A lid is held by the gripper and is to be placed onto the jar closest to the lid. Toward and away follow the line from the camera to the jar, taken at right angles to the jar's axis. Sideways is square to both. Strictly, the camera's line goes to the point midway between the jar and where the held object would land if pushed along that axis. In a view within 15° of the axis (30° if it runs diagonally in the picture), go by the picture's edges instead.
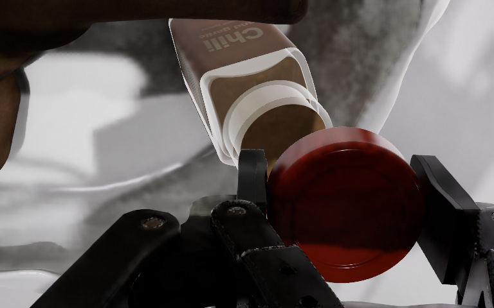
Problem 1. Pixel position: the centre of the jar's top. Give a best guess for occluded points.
[284, 144]
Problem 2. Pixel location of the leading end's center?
[338, 195]
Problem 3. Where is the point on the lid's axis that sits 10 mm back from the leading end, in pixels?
[344, 210]
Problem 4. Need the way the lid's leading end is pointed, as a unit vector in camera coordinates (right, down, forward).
[-0.01, -0.34, 0.94]
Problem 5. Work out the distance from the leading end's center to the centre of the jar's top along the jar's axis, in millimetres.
37.8
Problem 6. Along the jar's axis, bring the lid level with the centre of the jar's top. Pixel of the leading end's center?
[294, 135]
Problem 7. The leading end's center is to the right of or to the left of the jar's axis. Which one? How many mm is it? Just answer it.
4.9 mm right
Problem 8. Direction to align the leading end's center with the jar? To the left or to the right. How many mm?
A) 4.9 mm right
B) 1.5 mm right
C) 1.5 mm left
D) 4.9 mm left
D
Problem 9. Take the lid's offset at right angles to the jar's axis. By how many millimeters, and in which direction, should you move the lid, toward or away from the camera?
1.1 mm away from the camera
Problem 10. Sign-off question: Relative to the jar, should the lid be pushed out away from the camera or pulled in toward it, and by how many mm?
Out away from the camera, 1.1 mm
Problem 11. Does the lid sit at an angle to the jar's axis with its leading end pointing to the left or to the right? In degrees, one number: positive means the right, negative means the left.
+6
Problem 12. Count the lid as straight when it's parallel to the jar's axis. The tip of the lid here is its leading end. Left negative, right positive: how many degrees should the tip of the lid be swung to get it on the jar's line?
-6°
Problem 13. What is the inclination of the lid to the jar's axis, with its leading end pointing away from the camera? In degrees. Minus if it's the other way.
+19
